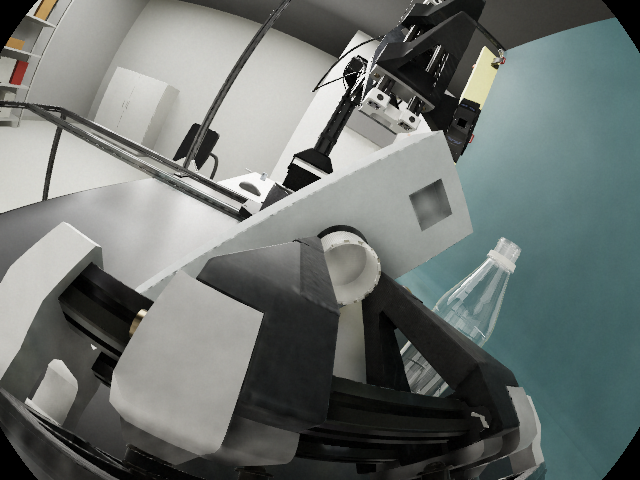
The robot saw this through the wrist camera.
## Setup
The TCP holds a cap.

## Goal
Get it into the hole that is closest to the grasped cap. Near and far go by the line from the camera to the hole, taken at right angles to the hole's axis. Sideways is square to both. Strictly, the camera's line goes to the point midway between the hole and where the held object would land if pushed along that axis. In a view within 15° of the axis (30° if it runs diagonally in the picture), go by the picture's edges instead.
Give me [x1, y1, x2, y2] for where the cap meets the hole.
[270, 190, 390, 310]
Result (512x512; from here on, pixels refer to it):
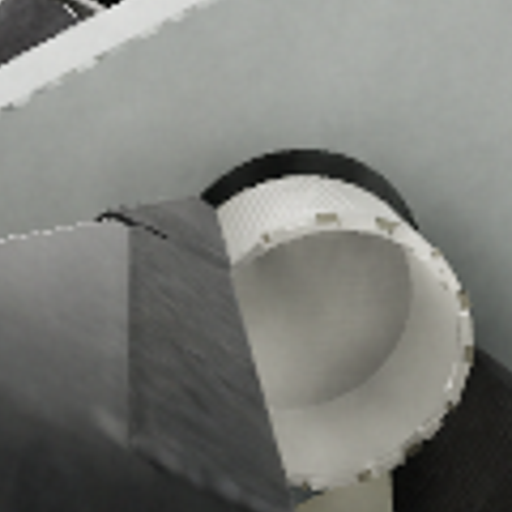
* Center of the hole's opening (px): (297, 276)
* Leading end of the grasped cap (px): (295, 296)
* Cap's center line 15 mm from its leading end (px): (325, 348)
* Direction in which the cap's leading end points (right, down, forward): [-0.13, -0.29, 0.95]
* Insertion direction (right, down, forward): [-0.12, -0.30, 0.95]
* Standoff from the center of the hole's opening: 2.6 mm
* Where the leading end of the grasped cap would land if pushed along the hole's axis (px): (291, 288)
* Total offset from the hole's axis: 1.6 mm
